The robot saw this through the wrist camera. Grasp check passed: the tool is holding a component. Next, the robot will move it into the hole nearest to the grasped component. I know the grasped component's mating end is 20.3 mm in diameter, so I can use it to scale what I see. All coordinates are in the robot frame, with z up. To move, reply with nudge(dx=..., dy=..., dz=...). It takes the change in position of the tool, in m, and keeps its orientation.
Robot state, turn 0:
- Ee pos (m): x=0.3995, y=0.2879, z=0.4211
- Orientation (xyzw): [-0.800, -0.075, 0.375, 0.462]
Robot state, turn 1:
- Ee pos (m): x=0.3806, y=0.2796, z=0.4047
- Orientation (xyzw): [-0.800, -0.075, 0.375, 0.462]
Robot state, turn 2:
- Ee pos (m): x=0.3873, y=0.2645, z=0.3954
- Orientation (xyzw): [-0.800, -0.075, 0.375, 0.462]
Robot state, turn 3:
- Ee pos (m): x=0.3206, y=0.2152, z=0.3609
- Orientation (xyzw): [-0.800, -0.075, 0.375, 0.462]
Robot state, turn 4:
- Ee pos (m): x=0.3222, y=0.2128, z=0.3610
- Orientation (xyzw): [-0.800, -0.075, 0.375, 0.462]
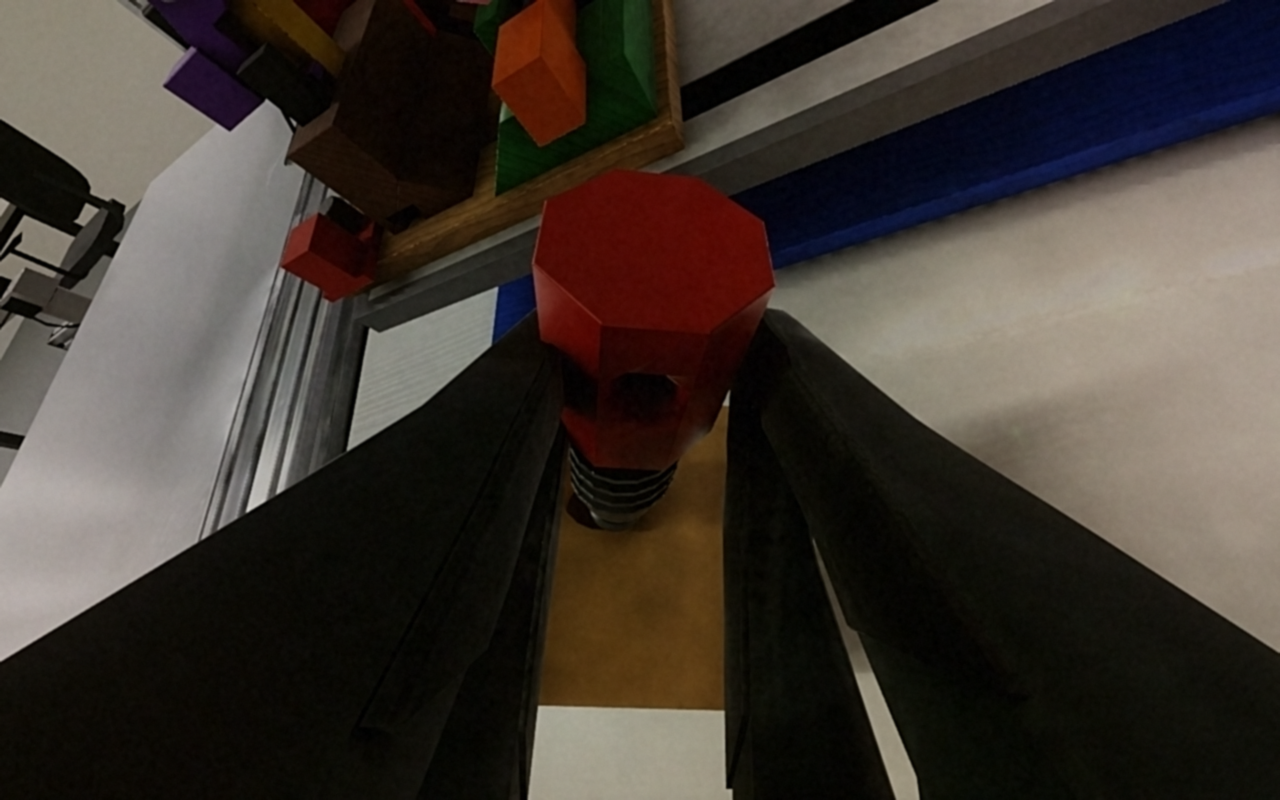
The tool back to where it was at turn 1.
nudge(dx=0.0584, dy=0.0668, dz=0.0437)
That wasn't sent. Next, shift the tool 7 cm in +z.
nudge(dx=0.0000, dy=0.0000, dz=0.0700)
